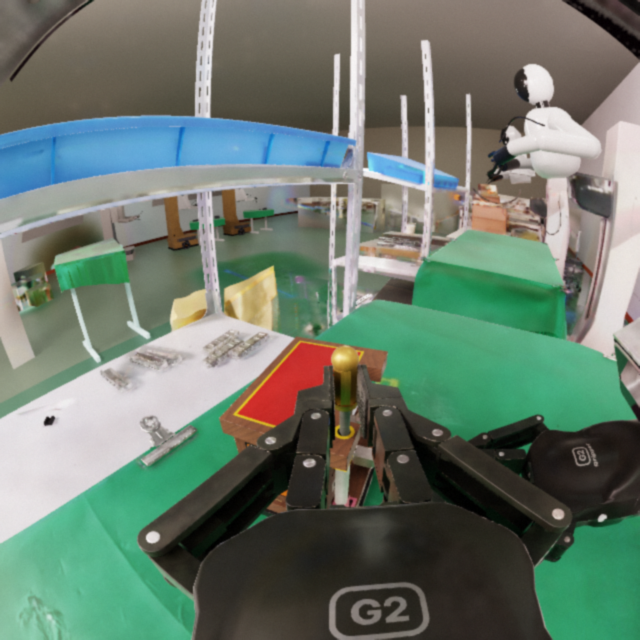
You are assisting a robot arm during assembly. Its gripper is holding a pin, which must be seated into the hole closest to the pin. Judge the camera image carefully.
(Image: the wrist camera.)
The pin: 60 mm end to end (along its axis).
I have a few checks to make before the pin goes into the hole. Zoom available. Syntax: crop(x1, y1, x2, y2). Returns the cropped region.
crop(280, 370, 380, 470)
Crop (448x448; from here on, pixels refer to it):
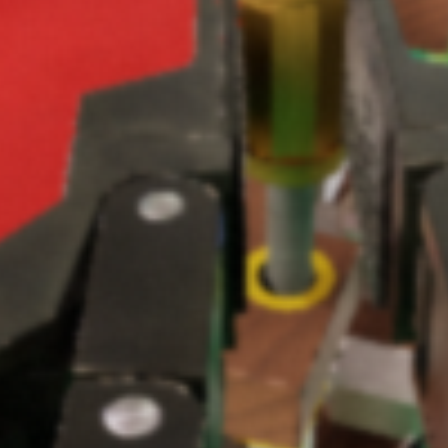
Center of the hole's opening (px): (286, 275)
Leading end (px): (289, 288)
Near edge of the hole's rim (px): (285, 294)
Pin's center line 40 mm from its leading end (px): (291, 46)
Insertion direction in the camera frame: [0.02, 0.91, 0.42]
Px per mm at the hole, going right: 7.3
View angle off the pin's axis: 45°
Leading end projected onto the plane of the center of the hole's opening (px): (288, 297)
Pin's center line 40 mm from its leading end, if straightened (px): (298, 48)
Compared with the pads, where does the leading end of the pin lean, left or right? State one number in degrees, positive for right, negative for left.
0
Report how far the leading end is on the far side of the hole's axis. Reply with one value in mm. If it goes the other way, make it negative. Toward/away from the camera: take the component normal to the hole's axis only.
-4.2
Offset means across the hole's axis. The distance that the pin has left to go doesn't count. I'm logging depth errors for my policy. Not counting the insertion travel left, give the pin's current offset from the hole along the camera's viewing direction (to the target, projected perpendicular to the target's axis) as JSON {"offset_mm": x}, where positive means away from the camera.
{"offset_mm": -4.2}
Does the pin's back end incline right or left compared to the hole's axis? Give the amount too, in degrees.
Left, 1°
